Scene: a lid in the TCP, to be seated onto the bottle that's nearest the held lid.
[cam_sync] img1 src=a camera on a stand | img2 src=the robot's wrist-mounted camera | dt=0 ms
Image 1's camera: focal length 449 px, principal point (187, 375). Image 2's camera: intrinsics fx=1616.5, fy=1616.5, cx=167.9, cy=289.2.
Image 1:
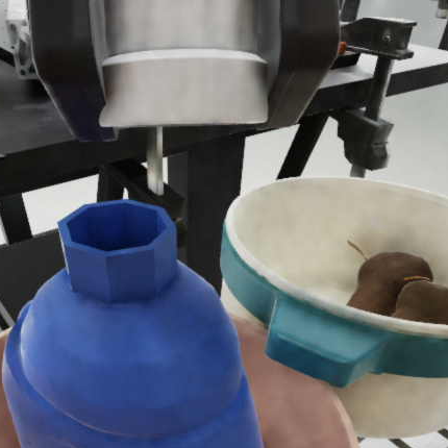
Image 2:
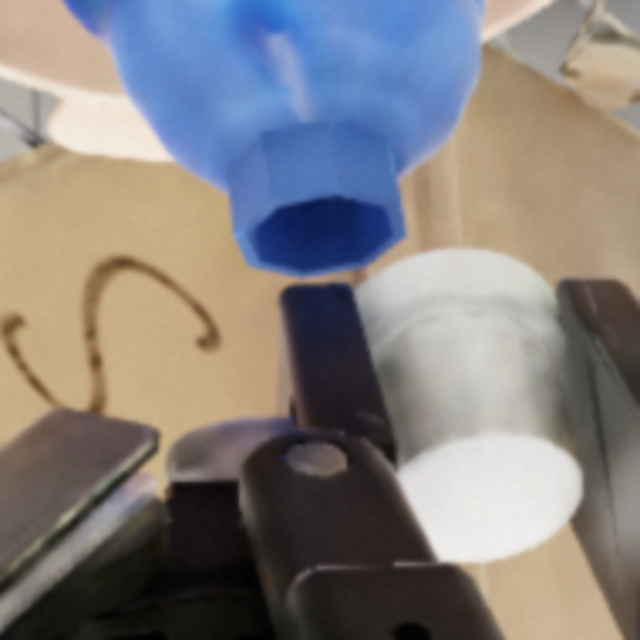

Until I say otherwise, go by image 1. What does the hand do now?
Tilt the lid's back end 17.8° to the near side, pivoting on its leading end. Shift the lid 11.1 mm left and 2.4 mm to the near side. Then push it straight on.
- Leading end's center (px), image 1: (183, 125)
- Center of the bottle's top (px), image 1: (116, 224)
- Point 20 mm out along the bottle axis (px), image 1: (101, 82)
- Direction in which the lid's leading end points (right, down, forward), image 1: [0.02, 0.88, 0.47]
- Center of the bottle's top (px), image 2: (321, 235)
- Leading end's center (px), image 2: (441, 331)
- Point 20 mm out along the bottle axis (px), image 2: (341, 399)
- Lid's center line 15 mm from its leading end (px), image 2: (466, 439)
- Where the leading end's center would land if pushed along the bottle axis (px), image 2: (423, 217)
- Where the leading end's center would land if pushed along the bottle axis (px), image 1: (183, 215)
